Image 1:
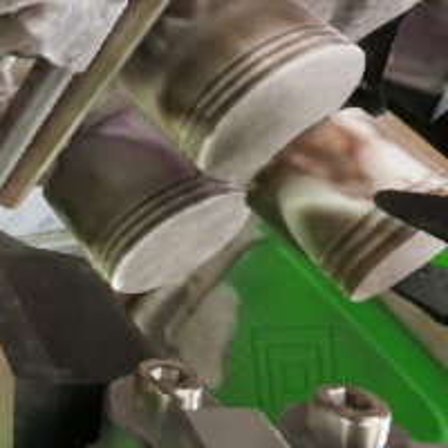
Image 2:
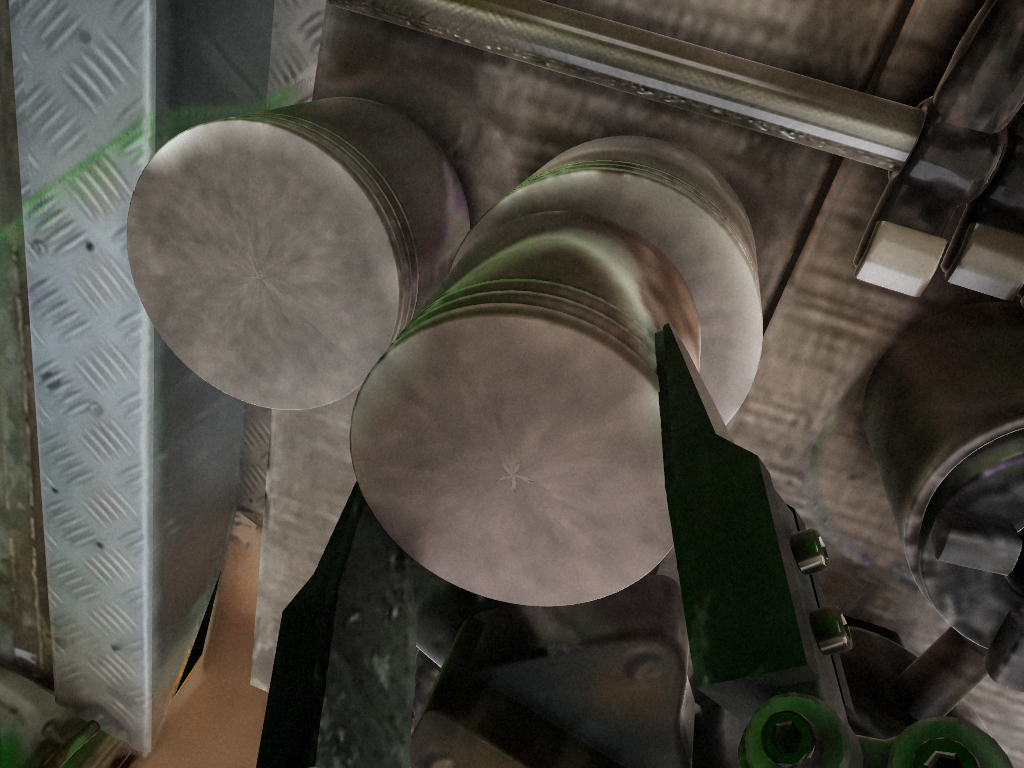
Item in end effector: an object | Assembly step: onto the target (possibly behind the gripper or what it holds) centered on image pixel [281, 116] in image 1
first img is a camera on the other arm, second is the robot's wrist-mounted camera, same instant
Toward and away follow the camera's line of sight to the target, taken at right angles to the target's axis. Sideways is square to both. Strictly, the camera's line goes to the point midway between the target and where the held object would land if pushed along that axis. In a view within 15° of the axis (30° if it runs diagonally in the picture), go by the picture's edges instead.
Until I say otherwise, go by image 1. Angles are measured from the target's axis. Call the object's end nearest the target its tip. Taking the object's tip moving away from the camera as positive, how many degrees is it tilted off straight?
-3°

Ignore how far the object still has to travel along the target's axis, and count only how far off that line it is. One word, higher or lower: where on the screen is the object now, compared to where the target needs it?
lower

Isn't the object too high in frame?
No

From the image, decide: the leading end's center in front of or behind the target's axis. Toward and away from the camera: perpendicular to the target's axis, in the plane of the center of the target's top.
In front

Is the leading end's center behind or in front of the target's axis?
In front

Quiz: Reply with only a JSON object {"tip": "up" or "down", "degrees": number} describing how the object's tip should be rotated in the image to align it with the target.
{"tip": "up", "degrees": 4}

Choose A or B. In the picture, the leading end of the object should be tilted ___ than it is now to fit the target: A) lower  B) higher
B
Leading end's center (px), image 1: (302, 159)
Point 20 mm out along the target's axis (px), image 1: (317, 149)
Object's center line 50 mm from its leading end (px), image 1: (412, 249)
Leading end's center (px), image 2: (566, 338)
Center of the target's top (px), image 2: (594, 334)
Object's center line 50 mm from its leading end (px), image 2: (515, 468)
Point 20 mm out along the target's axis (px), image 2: (580, 366)
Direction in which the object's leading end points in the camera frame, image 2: [0.22, -0.47, 0.85]
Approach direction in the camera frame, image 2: [0.24, -0.40, 0.89]
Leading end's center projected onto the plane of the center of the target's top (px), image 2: (582, 308)
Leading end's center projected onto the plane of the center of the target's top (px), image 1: (265, 125)

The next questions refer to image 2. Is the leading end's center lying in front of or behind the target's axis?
In front

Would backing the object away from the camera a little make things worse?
No
